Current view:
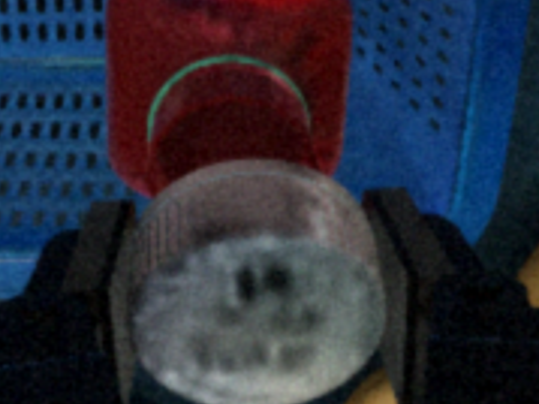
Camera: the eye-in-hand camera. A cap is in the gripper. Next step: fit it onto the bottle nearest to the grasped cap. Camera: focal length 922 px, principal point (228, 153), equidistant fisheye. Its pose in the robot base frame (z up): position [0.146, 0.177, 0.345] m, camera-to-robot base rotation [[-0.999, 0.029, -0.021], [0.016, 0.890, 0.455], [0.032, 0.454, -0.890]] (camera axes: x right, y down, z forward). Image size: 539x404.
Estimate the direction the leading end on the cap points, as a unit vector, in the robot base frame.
[0.00, -0.14, -0.99]
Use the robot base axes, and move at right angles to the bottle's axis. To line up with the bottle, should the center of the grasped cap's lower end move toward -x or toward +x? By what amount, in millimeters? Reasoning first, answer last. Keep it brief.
Move to the right ≈ -2.2 mm, along [-1.00, -0.06, 0.00]
Move further from the camera ≈ 2.1 mm, along [-0.06, 1.00, 0.00]
x: -2.2 × -1.0 + 2.1 × -0.06 = 2.1 mm
Answer: +x, 2.1 mm
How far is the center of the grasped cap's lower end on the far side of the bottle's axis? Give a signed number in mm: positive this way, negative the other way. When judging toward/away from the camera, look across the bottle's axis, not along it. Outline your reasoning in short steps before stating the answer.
Leading end at (251, 259), bottle at (232, 174)
Gap along the axis ≈ 33.3 mm
Pushed straight on, it lands at (242, 164)
Its miss has a component of 9.7 px nearer to the camera
Scale that way ≈ 4.53 px/mm
Offset = 9.7 / 4.53 = 2.1 mm
Answer: -2.1
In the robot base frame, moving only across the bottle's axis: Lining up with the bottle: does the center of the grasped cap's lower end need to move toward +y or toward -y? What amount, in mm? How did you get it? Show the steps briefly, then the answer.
Move to the right ≈ -2.2 mm, along [-1.00, -0.06, 0.00]
Move further from the camera ≈ 2.1 mm, along [-0.06, 1.00, 0.00]
y: -2.2 × -0.06 + 2.1 × 1.0 = 2.2 mm
Answer: +y, 2.2 mm
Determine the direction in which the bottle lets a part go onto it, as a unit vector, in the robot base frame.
[0.00, 0.00, -1.00]
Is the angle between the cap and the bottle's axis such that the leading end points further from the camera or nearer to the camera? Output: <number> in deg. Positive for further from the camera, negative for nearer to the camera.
-8
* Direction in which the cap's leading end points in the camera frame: [-0.04, -0.57, 0.82]
